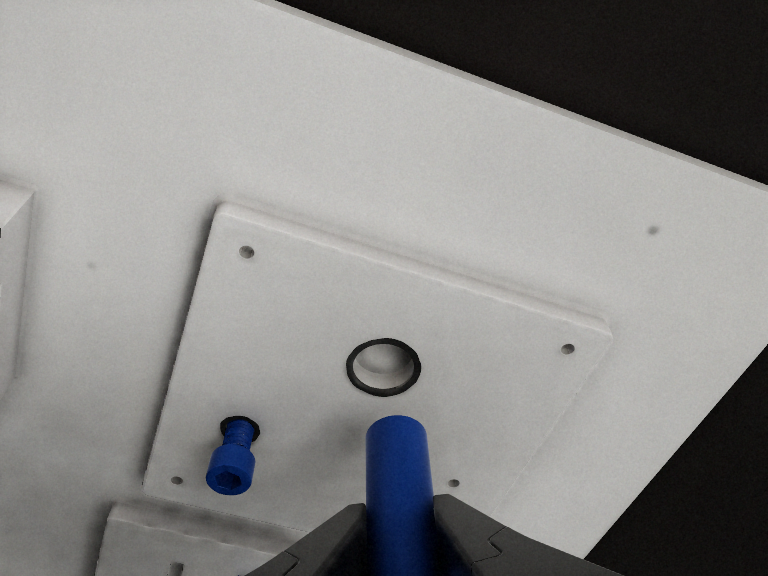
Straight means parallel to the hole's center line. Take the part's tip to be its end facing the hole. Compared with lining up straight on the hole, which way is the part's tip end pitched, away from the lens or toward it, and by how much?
Away from the lens, 2.4°
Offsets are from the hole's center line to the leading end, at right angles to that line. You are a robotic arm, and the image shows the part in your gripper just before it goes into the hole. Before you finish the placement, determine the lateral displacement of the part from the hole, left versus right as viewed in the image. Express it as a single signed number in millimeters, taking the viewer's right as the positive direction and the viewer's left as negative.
+3 mm
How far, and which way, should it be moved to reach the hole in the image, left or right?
3 mm left
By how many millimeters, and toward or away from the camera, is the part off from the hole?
7 mm away from the camera.
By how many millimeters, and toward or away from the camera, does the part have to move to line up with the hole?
7 mm toward the camera.
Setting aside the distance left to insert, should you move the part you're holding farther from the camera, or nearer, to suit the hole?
Nearer
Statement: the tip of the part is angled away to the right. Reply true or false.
false
